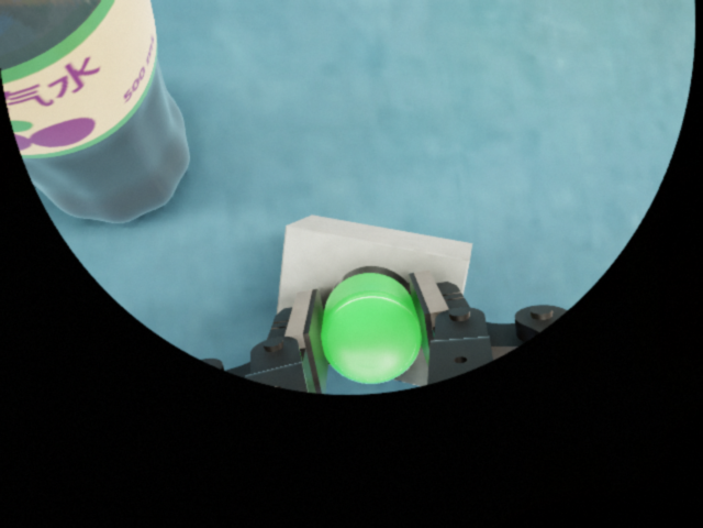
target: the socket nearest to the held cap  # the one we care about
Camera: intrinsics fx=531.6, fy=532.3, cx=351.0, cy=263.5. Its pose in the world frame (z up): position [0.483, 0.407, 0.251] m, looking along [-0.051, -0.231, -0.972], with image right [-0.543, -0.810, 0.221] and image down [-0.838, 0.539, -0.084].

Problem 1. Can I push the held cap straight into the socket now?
Not yet. Tilt the held cap's tail end 13.7 degrees to the left and 3.6 degrees toward the top of the picture, pivoting on its leading end. Then guide it straight in.

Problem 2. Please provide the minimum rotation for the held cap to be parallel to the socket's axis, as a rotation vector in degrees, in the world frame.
[-9, 9, -6]

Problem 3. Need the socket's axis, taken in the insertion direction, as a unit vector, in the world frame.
[0.00, -0.53, -0.85]
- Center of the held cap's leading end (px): (369, 316)
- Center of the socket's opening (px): (373, 311)
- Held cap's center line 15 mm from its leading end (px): (371, 335)
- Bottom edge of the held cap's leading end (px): (369, 358)
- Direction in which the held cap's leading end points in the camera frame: [0.01, -0.28, 0.96]
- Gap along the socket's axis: 7 mm
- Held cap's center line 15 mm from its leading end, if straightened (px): (359, 331)
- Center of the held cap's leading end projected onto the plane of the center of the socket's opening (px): (373, 310)
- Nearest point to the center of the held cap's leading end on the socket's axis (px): (369, 317)
